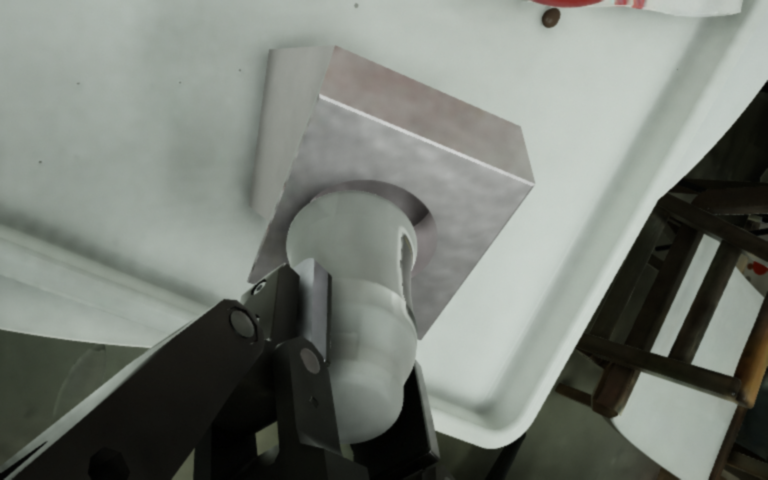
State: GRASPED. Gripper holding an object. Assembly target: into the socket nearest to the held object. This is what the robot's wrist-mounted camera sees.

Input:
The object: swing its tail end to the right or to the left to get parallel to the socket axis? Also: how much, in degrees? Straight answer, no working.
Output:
Left, 4°
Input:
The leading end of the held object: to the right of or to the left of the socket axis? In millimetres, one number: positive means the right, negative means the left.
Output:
-5.1
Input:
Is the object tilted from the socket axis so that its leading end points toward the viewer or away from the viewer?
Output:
Away
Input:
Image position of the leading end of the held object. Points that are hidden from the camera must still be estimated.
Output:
(352, 246)
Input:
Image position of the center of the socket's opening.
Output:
(368, 237)
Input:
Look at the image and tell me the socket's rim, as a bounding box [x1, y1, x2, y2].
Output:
[299, 179, 437, 287]
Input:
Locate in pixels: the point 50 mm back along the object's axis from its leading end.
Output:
(347, 351)
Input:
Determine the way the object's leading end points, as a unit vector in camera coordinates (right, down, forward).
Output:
[-0.02, -0.55, 0.83]
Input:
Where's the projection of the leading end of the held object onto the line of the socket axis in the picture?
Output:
(367, 247)
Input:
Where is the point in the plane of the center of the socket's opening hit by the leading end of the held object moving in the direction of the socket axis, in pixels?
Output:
(353, 236)
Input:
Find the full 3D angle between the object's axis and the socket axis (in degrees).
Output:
7°
